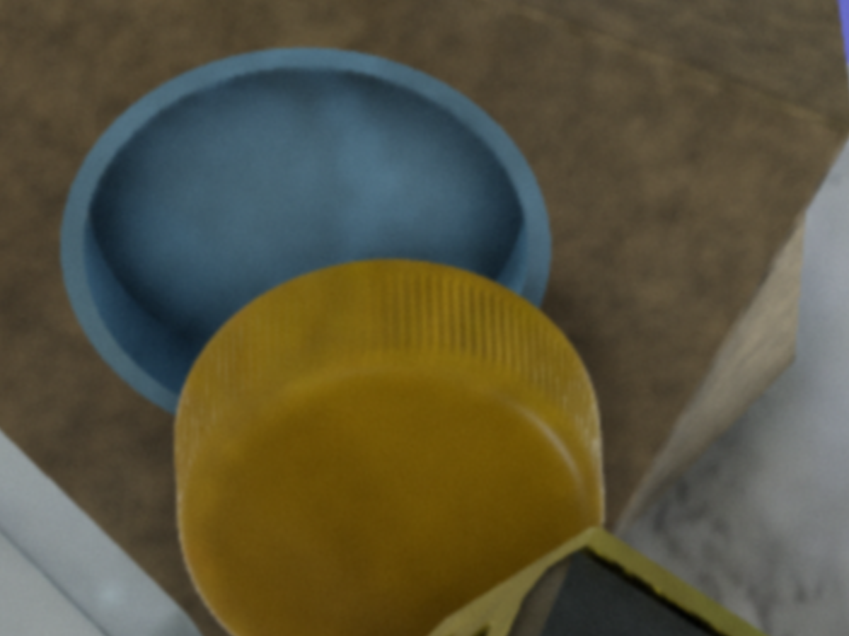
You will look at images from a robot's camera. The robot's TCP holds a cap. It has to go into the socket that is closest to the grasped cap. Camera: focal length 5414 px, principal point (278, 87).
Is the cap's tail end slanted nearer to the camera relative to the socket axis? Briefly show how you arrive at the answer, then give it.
If it were straight, the cap would be seen about 38° from end-on
It's seen about 35° from end-on
Its tail end leans 38 - 35 = 3° nearer to the camera, so its leading end points further from the camera
Answer: Yes
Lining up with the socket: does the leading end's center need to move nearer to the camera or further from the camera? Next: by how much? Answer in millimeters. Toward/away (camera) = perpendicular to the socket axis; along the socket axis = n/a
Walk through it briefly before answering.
Leading end at (386, 436), socket at (305, 252)
Gap along the axis ≈ 16.8 mm
Pushed straight in, it lands at (385, 297)
Its miss has a component of 44.9 px further from the camera
Scale that way ≈ 11.02 px/mm
Offset = 44.9 / 11.02 = 4.1 mm
Answer: 4.1 mm nearer
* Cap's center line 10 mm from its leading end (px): (391, 517)
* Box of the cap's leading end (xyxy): [175, 257, 599, 607]
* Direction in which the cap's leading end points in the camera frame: [-0.01, -0.51, 0.86]
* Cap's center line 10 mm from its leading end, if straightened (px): (387, 523)
